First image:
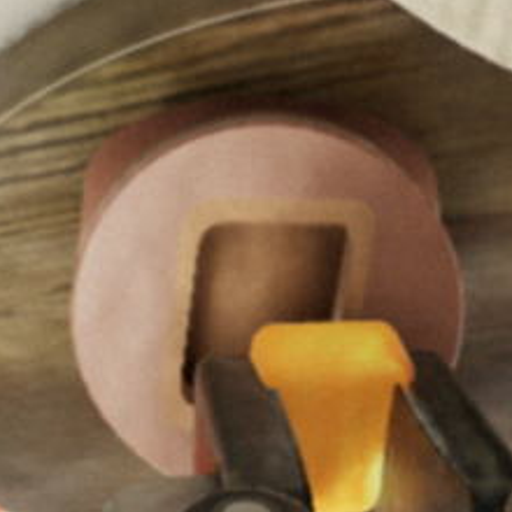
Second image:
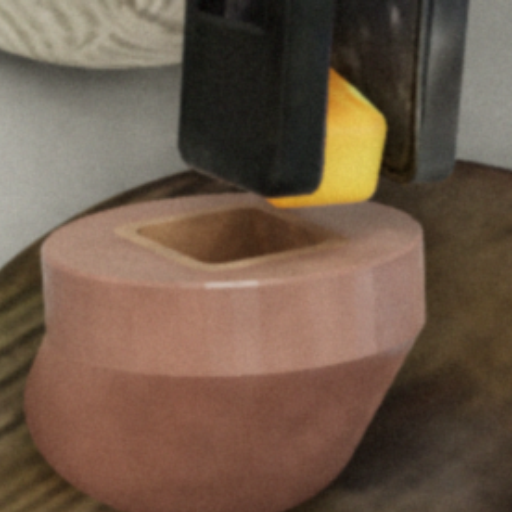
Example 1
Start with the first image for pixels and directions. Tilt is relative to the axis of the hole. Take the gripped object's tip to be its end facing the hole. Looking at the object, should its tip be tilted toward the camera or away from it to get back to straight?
away

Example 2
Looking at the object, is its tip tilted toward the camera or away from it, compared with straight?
toward

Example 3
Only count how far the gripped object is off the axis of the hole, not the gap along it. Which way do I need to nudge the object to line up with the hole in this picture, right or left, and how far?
Left, 2.9 mm

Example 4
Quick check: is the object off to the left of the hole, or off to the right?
It's off to the right.

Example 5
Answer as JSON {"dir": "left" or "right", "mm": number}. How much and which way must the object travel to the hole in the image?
{"dir": "left", "mm": 2.9}

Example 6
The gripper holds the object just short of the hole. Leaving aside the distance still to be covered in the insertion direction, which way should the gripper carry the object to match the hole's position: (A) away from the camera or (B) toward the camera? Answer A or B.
B
